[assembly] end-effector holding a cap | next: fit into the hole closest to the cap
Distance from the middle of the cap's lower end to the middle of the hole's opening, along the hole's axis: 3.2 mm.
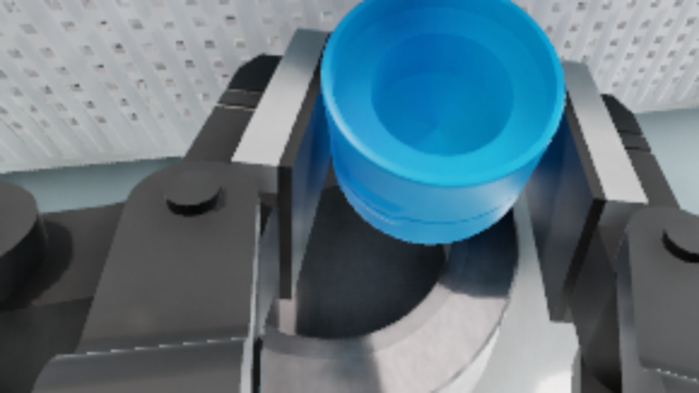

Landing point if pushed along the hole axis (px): (431, 162)
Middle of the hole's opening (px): (344, 229)
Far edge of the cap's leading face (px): (426, 72)
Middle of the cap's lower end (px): (431, 152)
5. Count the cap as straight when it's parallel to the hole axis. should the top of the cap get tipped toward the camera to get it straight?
no
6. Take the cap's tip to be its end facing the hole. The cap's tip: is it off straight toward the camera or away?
Away, by 7°.
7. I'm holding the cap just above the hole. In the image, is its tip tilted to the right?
No
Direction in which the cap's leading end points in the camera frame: [-0.12, 0.54, 0.84]
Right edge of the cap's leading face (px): (526, 150)
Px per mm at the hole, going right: 6.4
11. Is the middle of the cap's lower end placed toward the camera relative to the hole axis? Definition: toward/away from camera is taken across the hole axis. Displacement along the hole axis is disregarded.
No
